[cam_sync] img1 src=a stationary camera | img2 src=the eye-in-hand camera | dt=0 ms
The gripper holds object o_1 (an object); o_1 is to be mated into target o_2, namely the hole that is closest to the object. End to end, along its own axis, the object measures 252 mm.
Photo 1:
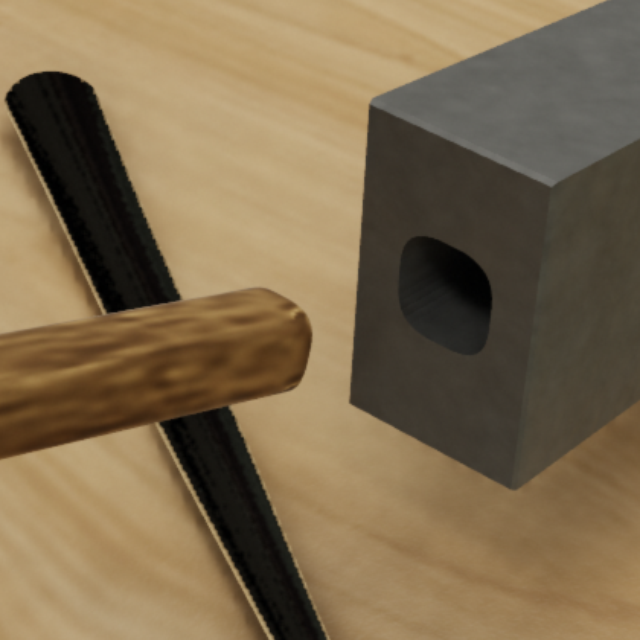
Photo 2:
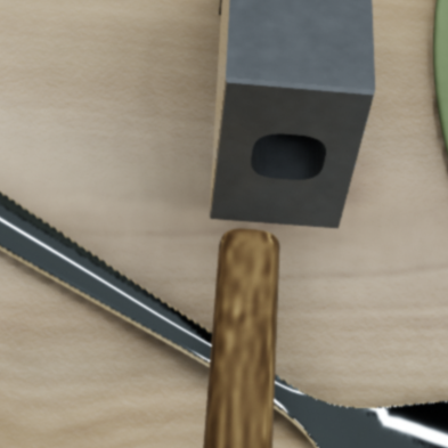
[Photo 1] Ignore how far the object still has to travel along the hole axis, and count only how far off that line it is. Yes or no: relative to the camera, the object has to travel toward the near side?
Yes
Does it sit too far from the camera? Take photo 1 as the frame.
Yes.
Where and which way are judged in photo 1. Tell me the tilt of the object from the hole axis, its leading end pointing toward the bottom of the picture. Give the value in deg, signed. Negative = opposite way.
11
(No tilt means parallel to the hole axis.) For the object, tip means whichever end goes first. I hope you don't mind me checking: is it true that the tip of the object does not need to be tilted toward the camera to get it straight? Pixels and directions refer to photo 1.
No
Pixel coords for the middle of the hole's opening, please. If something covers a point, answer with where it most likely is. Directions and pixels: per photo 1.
(444, 296)
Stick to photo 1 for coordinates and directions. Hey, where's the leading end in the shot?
(277, 338)
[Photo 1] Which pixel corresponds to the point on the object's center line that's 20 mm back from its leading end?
(70, 383)
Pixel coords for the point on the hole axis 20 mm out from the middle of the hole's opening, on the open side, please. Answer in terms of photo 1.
(272, 394)
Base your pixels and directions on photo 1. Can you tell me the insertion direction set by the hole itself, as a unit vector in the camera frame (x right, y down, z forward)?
[0.52, -0.42, 0.75]
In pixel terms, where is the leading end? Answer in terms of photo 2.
(249, 248)
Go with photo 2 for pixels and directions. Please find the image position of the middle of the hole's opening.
(288, 157)
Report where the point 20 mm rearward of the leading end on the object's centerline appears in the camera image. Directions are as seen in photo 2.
(242, 373)
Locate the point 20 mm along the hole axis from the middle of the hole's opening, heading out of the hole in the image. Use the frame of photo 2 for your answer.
(286, 291)
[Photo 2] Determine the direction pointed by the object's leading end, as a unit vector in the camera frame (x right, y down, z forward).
[0.01, -0.65, 0.76]
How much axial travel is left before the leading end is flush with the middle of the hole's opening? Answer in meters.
0.014 m
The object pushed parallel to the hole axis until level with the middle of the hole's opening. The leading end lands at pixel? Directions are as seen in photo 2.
(252, 153)
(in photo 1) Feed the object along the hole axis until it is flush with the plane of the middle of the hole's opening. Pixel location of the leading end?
(400, 272)
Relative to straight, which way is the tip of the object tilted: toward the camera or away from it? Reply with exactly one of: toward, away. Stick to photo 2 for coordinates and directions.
away
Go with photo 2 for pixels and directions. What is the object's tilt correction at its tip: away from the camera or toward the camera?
The tip needs 14° toward the camera.
